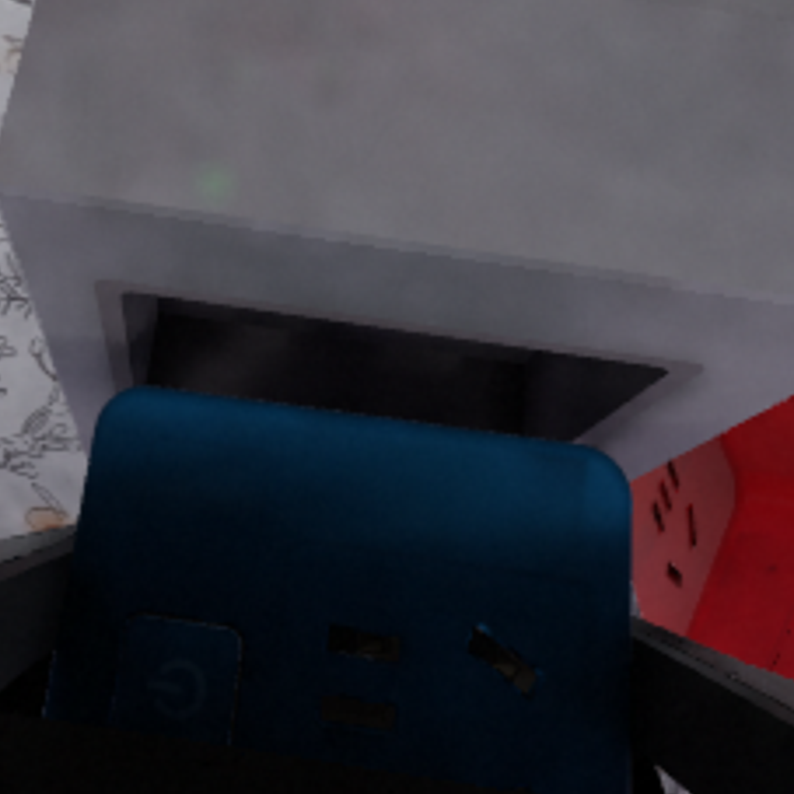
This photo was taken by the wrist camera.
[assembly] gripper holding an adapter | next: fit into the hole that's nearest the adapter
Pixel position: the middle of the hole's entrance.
(356, 400)
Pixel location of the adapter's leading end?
(347, 438)
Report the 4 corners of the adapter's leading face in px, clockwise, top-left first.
(116, 378), (621, 447), (511, 480), (164, 431)
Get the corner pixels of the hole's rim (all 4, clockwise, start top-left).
(119, 289), (674, 369), (522, 477), (138, 421)
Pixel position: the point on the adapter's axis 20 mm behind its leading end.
(331, 596)
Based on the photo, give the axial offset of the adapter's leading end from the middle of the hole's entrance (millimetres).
6.0
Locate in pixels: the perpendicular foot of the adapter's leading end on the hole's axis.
(353, 443)
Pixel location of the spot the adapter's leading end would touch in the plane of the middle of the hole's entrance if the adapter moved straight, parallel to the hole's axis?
(351, 394)
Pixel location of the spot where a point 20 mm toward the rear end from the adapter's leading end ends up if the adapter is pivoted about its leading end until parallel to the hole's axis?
(334, 596)
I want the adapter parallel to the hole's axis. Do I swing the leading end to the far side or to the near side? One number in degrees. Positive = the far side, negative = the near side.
8
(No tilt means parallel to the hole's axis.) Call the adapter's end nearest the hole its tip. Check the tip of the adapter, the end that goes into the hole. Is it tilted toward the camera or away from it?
Toward the camera
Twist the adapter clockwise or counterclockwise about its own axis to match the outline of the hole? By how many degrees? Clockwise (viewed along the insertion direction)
3 degrees clockwise
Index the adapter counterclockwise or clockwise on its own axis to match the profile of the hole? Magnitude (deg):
3 degrees clockwise
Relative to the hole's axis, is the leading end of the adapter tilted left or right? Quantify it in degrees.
1 degree right
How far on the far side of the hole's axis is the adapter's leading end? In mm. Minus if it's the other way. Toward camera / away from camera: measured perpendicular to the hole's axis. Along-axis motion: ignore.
-2.7
